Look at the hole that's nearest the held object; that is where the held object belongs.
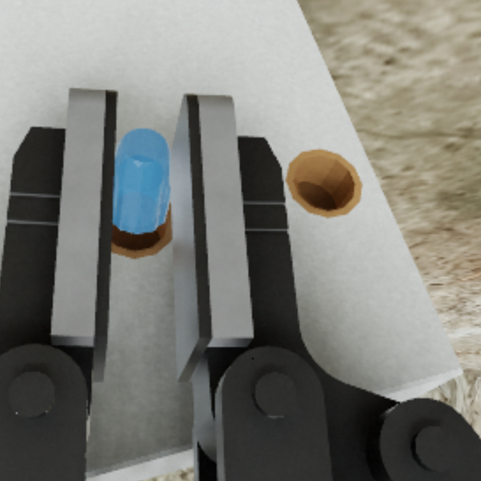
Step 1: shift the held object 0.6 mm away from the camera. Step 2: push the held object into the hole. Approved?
No. That move goes the wrong way. Tilt the held object's tail end 9.2° towards the camera, pivoting on its leading end. Shift the held object 0.6 mm towards the camera. Then slide it straight in.
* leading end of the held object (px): [136, 209]
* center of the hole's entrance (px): [134, 219]
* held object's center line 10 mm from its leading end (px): [140, 173]
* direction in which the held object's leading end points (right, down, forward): [-0.12, 0.57, 0.81]
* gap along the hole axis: 2.9 mm
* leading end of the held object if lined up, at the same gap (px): [135, 212]
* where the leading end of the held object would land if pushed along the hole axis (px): [135, 216]
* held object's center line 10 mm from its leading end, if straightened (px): [141, 181]
